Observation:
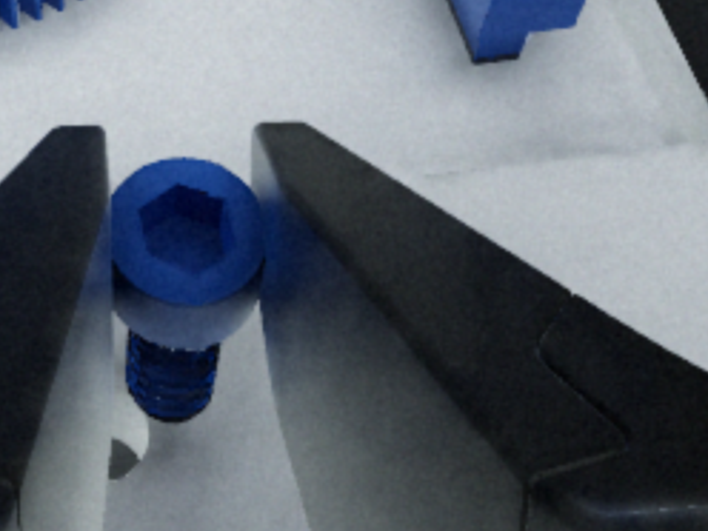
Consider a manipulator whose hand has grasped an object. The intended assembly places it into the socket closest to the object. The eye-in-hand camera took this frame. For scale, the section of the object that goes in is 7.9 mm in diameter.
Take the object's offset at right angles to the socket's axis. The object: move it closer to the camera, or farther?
Closer

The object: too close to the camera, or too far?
Too far

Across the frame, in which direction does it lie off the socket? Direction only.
right

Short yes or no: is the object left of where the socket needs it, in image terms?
No
